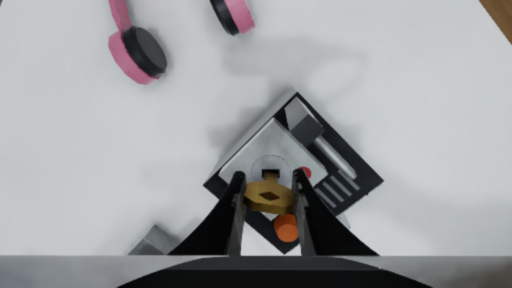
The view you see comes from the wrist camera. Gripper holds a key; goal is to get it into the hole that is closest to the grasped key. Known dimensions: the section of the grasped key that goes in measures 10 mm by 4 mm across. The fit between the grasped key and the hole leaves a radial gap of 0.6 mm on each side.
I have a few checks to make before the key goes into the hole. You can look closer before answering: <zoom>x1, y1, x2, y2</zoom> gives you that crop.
<zoom>210, 130, 310, 230</zoom>
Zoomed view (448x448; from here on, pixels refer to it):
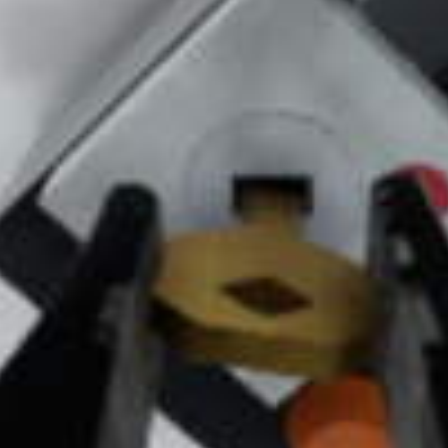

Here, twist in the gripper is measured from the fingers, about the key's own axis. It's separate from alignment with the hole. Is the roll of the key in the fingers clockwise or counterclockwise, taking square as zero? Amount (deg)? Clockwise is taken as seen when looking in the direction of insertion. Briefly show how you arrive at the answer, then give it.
Across its leading end, its midline runs from (245, 192) to (298, 201)
Square in the fingers, that would run from (245, 197) to (299, 196)
So it's rolled about 10° clockwise
Answer: 10° clockwise

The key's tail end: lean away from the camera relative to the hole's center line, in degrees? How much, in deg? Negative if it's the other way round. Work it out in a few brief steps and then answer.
If it were straight, the key would be seen about 26° from end-on
It's seen about 19° from end-on
Its tail end leans 26 - 19 = 7° towards the camera, so its leading end points away from the camera
Answer: -7
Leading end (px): (272, 196)
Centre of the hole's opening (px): (271, 195)
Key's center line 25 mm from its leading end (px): (267, 255)
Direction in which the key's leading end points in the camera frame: [0.09, -0.21, 0.97]
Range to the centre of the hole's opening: 17.2 cm
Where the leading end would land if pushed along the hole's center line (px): (272, 195)
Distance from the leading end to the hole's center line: 0.1 mm
